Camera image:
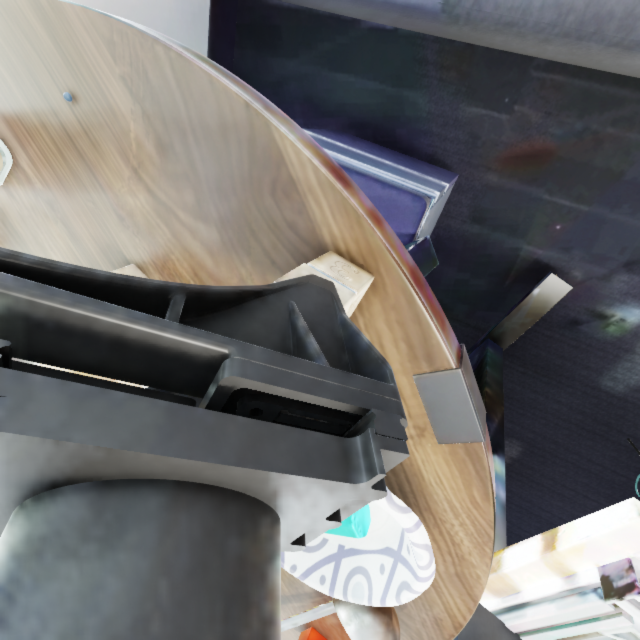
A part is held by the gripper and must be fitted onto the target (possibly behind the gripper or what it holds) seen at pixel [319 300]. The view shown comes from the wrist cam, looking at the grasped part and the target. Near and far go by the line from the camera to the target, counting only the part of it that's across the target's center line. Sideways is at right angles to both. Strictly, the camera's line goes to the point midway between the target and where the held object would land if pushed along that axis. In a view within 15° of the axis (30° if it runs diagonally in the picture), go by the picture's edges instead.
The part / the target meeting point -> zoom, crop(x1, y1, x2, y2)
crop(260, 240, 390, 370)
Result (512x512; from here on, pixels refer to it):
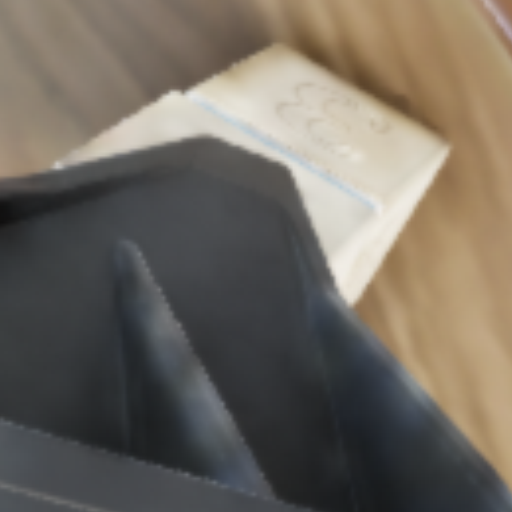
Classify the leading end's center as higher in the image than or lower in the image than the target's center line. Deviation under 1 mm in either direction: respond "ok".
ok
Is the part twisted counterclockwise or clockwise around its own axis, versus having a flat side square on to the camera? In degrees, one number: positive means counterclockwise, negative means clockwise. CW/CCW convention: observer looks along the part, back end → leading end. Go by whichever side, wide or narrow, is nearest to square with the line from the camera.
16
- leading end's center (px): (232, 239)
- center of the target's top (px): (235, 240)
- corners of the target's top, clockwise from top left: (187, 91), (376, 210), (280, 378), (108, 266)
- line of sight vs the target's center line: 33 degrees
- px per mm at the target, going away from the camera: 6.6
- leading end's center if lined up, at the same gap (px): (233, 241)
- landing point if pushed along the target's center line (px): (234, 237)
